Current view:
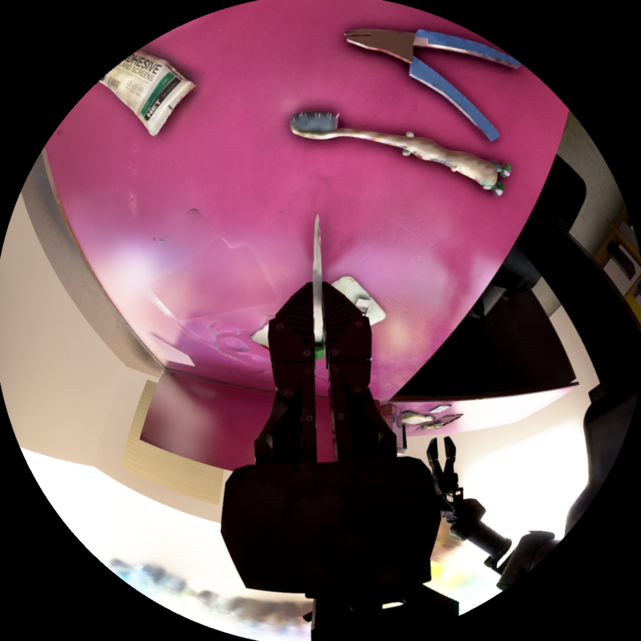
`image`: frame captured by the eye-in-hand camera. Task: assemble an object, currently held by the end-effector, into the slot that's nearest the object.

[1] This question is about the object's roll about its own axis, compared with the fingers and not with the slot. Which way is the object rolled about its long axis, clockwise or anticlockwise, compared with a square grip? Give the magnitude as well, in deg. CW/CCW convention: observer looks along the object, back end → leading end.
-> Hard to tell from this view: somewhere between 5.0° clockwise and 35.0° anticlockwise. A closer look or another angle would help.

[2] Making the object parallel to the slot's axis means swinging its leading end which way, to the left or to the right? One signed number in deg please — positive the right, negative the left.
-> 0.0

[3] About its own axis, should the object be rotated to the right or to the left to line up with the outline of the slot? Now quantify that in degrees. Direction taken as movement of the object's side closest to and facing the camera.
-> Hard to tell from this view: somewhere between 27.0° left and 12.0° right. A closer look or another angle would help.

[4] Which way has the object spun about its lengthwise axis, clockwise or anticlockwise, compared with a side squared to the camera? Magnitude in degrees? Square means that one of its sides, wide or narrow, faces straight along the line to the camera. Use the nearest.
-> Unclear from this view: somewhere between 7.0° clockwise and 32.0° anticlockwise. I'd look again from closer, or from another side.

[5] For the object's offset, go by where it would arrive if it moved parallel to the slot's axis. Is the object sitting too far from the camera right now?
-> Yes

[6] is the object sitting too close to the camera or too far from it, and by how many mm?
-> too far from the camera, 4 mm
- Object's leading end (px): [318, 340]
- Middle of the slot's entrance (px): [317, 344]
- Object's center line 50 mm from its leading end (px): [318, 308]
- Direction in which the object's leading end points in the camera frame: [-0.01, 0.64, 0.77]
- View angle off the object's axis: 34.3°
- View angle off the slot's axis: 33.3°
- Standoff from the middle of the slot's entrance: 1 mm
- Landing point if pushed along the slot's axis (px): [318, 341]
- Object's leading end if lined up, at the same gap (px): [317, 344]
